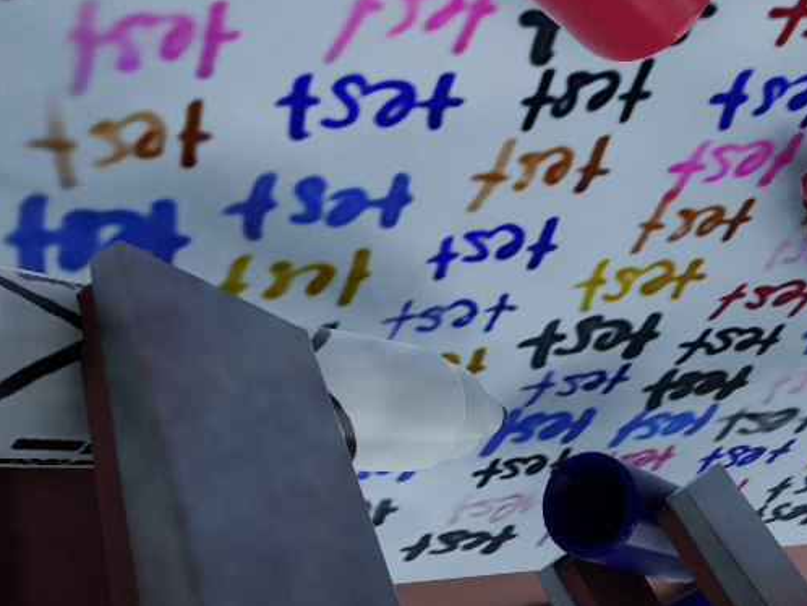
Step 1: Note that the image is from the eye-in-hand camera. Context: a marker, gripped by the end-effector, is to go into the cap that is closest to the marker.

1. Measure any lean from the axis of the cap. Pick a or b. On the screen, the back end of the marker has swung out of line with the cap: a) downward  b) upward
a
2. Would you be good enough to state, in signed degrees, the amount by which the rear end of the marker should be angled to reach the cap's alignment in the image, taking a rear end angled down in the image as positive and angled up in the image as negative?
-7°
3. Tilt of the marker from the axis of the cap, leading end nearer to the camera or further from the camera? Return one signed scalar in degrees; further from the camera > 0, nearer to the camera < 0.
10
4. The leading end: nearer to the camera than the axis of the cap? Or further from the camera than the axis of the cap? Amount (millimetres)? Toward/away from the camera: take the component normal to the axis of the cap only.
further, 4.5 mm
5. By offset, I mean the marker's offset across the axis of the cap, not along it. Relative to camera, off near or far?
Far
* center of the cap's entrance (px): x=586, y=503
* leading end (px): x=504, y=417
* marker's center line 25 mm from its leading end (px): x=419, y=408
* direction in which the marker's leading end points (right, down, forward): [0.55, 0.17, 0.82]
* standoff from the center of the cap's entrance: 21.4 mm
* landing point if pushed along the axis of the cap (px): x=578, y=447
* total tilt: 13°
